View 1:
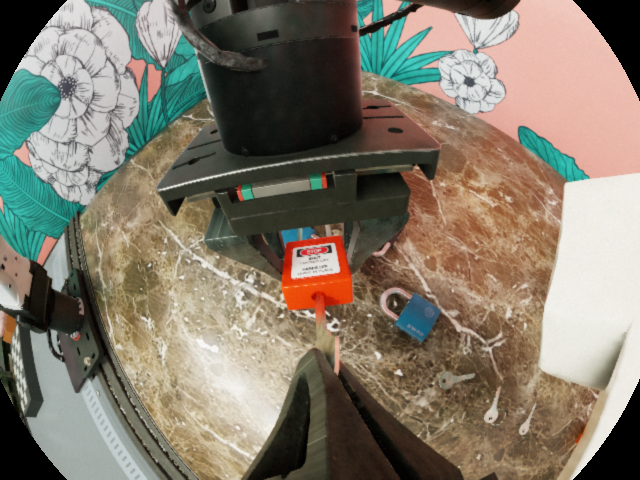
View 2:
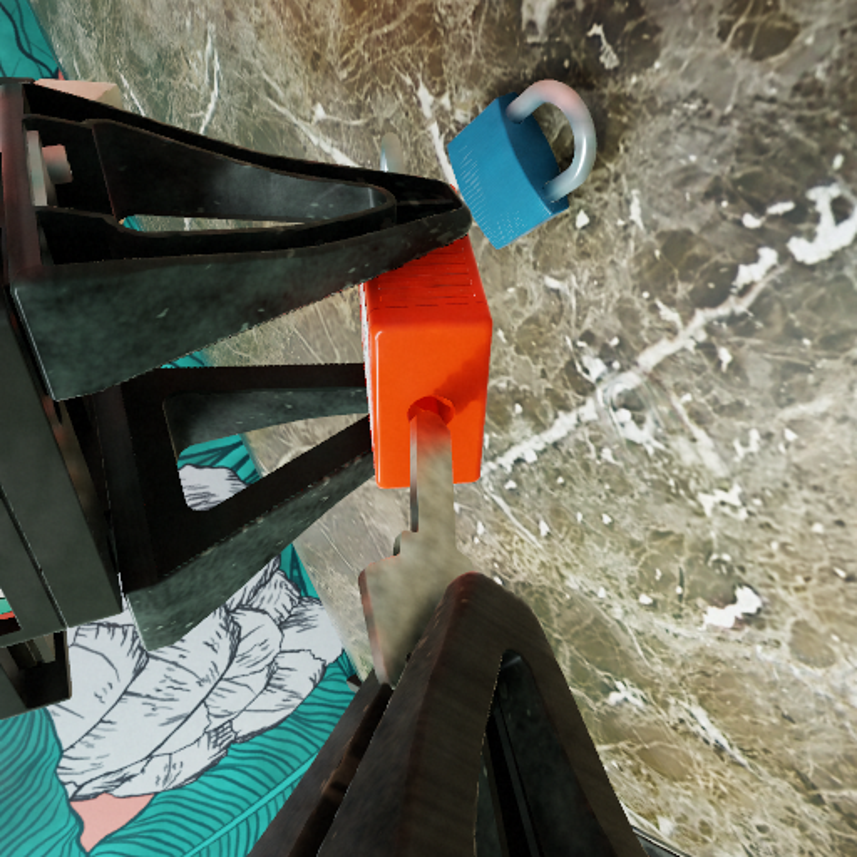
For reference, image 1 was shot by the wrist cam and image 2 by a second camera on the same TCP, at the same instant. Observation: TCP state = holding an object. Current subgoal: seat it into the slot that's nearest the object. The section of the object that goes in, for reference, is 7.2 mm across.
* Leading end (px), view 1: (318, 296)
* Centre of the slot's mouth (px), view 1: (318, 296)
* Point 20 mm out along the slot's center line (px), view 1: (320, 324)
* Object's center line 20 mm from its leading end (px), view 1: (320, 322)
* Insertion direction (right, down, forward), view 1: [-0.06, -0.54, 0.84]
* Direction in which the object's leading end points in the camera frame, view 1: [-0.06, -0.45, 0.89]
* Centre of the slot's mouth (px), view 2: (430, 413)
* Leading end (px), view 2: (430, 415)
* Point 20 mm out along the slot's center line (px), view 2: (445, 498)
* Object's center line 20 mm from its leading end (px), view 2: (432, 500)
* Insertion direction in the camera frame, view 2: [-0.11, -0.69, 0.72]
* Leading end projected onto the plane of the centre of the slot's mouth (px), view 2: (429, 413)
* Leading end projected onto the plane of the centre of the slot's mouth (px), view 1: (318, 296)
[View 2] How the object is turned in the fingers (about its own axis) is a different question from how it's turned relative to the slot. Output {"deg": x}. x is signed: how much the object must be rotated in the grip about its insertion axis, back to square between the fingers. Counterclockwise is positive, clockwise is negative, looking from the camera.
{"deg": -8}
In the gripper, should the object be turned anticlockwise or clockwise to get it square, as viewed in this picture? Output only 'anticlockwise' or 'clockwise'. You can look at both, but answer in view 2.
clockwise
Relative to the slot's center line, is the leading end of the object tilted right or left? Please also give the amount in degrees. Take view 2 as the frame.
Right, 6 degrees
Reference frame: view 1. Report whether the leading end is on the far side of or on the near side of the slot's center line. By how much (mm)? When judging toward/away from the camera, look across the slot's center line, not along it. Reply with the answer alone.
Near side, 0.2 mm
